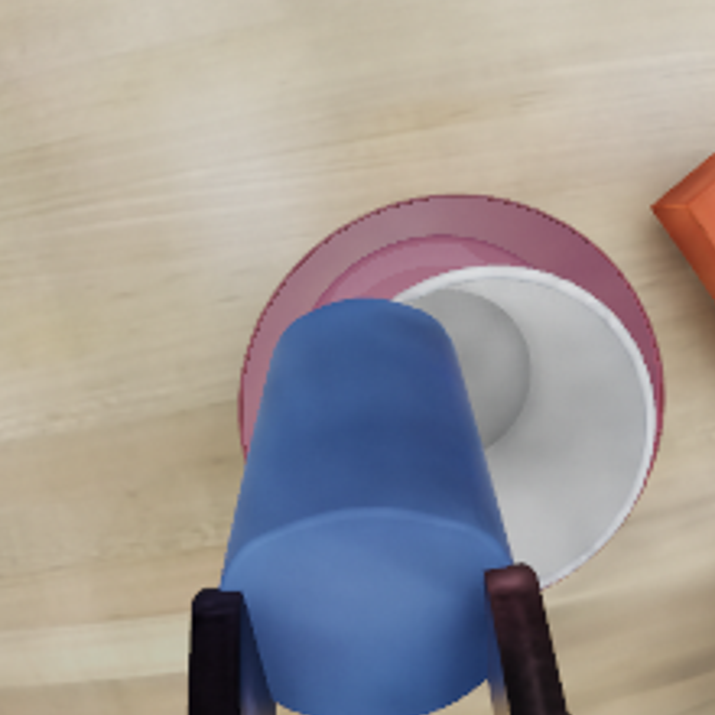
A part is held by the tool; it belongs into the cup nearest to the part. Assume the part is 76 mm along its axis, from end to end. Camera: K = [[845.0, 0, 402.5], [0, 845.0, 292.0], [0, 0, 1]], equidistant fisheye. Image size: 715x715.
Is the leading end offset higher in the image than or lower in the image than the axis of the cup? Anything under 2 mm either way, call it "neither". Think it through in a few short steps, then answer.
Leading end at (364, 381), cup at (485, 446)
Gap along the axis ≈ 6.4 mm
Pushed straight in, it lands at (364, 375)
Its miss has a component of 72.7 px up in the image
Scale that way ≈ 4.48 px/mm
Offset = 72.7 / 4.48 = 16.2 mm
Final answer: Higher
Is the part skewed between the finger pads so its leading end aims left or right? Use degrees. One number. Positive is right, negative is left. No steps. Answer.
0
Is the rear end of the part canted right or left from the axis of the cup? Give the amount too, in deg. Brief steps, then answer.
Leading end at (364, 381)
50 mm back along its center line: (374, 517)
If it were straight, that would be at (371, 443)
The difference has a component of 2.3 px right
At about 6.6 px/mm, that's 2.3 / 6.6 = 0.3 mm
Its rear end leans asin(0.3 / 50) = 0° that way
Final answer: 0 degrees
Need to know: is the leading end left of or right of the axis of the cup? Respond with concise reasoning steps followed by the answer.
Leading end at (364, 381), cup at (485, 446)
Gap along the axis ≈ 6.4 mm
Pushed straight in, it lands at (364, 375)
Its miss has a component of 122.1 px left
Scale that way ≈ 4.59 px/mm
Offset = 122.1 / 4.59 = 26.6 mm
Final answer: Left
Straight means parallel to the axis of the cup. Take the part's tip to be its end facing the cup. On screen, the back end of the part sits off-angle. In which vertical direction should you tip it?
Up
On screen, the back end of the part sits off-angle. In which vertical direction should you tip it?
Up
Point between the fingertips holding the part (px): (368, 600)
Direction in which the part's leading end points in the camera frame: [-0.07, -0.33, 0.94]
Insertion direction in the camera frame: [-0.06, -0.08, 0.99]
